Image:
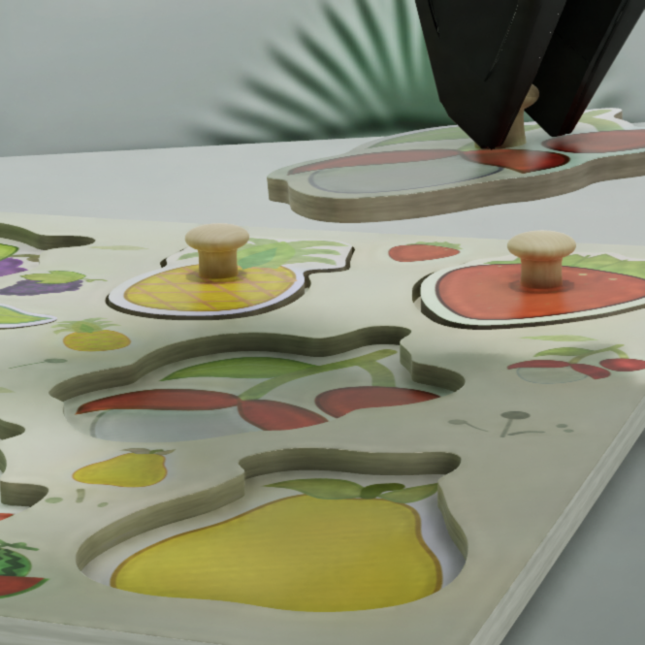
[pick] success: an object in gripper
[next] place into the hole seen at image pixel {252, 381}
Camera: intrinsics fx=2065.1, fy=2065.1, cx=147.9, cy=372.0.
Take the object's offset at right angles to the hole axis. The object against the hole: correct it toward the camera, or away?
away
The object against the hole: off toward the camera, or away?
toward the camera
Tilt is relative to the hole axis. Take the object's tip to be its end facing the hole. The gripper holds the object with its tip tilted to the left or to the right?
The tip is tilted to the right.
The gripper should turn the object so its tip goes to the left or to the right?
So the tip goes to the left.
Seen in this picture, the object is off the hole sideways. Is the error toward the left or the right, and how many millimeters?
Toward the right, 37 mm
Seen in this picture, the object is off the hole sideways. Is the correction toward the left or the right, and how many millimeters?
Toward the left, 37 mm
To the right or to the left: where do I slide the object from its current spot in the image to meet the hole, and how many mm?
To the left, 37 mm
